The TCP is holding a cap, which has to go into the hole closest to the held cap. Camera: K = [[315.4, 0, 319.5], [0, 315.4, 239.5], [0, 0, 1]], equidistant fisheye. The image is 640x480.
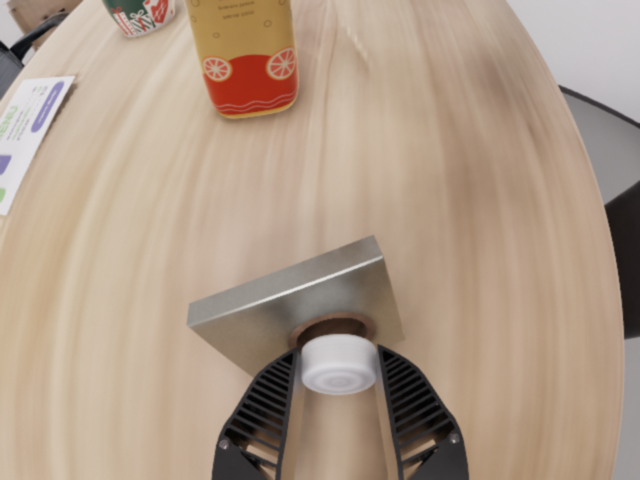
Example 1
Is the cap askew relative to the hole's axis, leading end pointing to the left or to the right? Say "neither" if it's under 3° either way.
right

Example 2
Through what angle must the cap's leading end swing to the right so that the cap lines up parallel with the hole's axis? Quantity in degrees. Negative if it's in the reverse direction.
-11

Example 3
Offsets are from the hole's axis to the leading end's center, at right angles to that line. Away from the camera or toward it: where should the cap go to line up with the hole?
Away from it

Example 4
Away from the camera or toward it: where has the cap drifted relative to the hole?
Toward it

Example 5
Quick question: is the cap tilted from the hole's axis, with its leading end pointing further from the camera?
yes

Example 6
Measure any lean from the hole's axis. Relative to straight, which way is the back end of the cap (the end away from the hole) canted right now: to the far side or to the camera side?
Camera side

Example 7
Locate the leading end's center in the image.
[338, 353]

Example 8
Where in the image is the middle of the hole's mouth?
[332, 338]

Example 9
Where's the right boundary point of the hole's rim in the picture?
[367, 330]

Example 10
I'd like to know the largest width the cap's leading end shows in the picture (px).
74 px

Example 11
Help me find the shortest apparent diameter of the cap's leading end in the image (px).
36 px

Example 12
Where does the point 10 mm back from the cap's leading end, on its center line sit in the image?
[338, 374]

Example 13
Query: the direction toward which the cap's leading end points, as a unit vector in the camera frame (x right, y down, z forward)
[0.02, -0.64, 0.77]

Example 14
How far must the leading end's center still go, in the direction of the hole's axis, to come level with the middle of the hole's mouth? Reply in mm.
9.2 mm

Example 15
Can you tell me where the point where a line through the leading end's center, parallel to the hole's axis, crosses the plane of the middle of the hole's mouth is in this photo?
[334, 335]

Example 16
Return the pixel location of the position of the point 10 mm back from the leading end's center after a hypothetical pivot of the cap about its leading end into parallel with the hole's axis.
[343, 374]

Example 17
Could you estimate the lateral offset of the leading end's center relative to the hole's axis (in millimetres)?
2.8 mm
